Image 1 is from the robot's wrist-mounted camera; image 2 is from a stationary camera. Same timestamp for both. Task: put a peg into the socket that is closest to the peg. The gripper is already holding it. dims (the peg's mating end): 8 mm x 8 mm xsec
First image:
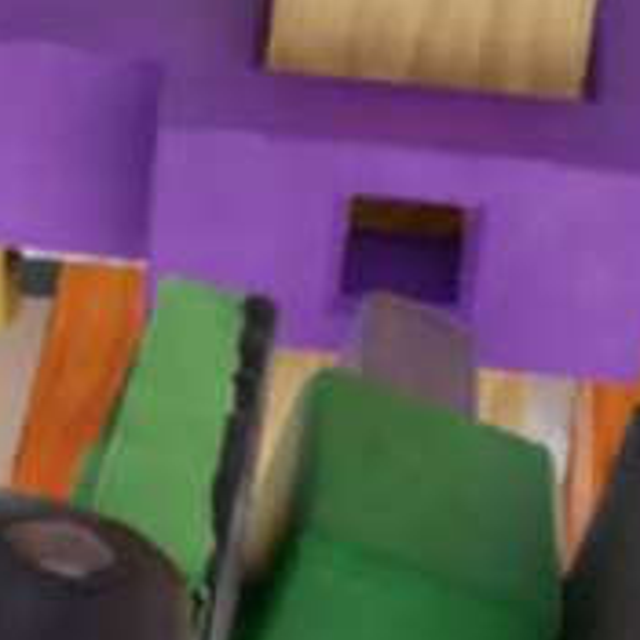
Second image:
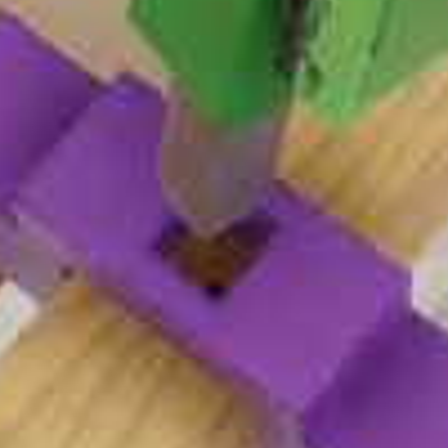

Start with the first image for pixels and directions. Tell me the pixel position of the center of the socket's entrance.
[402, 259]

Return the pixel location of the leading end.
[403, 334]

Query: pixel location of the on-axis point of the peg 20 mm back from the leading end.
[394, 455]

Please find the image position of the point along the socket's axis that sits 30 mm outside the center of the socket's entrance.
[377, 530]

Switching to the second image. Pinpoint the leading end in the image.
[206, 210]

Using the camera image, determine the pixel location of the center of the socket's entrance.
[208, 236]

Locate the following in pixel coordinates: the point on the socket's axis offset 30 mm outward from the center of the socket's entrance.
[195, 114]

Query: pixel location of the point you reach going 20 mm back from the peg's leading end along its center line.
[231, 92]

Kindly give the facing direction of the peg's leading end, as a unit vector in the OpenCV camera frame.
[-0.08, 0.59, 0.81]

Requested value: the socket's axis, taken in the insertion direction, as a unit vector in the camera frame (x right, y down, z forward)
[0.07, 0.43, 0.90]

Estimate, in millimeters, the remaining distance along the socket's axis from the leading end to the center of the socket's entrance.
8.3 mm

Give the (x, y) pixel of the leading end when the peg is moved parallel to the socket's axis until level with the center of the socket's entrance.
[209, 242]

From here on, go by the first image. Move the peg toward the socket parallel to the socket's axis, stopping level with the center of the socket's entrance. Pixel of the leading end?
[409, 265]

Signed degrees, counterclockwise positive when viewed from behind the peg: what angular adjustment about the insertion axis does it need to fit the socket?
+16

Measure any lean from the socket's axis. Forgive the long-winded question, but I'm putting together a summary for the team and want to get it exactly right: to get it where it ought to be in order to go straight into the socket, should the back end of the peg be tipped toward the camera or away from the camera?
Away

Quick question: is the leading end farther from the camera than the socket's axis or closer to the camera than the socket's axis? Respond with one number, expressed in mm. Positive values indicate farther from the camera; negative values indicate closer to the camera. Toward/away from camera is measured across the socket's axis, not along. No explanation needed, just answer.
0.4

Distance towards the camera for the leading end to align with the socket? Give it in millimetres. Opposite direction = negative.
0.4

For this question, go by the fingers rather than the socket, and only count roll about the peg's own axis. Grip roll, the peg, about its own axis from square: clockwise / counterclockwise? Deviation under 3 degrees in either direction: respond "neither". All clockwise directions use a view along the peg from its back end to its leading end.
Clockwise

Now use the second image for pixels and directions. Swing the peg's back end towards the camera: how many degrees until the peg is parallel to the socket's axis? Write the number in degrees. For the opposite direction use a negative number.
10
